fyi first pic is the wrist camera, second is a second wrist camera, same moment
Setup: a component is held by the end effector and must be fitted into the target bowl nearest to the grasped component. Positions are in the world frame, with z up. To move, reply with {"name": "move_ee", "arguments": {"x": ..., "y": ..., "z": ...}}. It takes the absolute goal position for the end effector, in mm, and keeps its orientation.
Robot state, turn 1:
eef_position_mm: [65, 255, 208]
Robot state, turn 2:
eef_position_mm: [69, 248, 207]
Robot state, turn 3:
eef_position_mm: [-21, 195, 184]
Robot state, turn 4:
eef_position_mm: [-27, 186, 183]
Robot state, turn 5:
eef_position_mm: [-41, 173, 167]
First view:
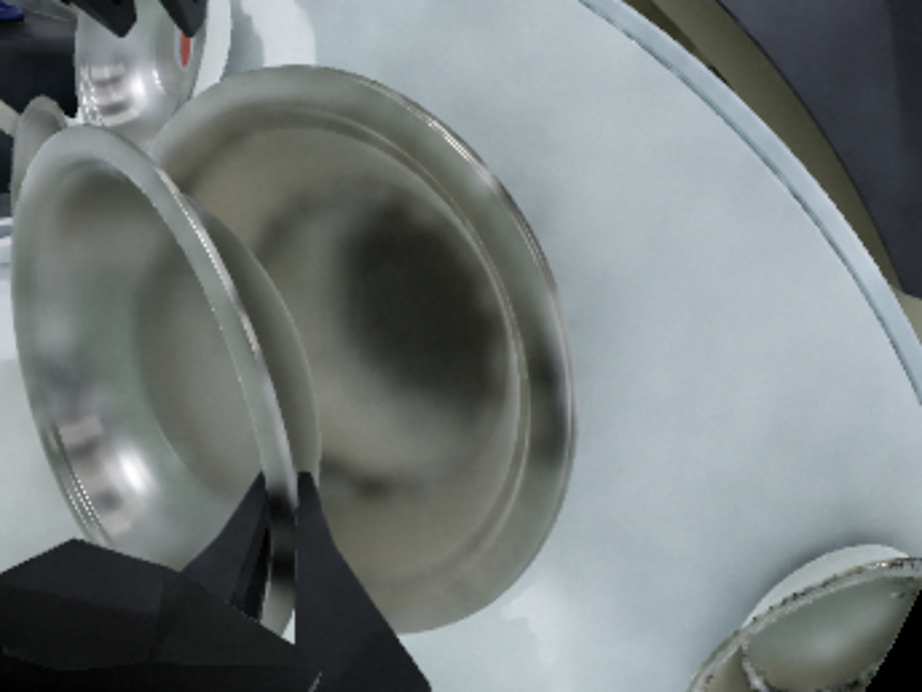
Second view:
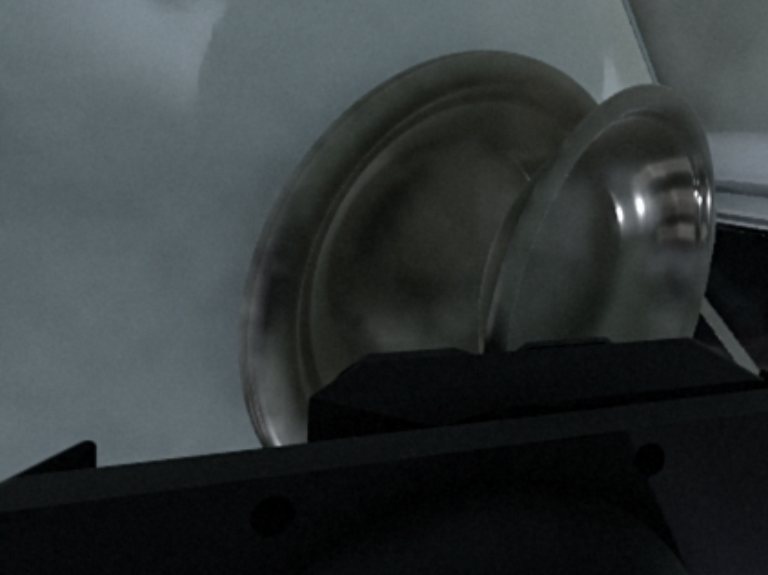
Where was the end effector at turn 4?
[-27, 186, 183]
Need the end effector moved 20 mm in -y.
{"name": "move_ee", "arguments": {"x": -41, "y": 153, "z": 167}}
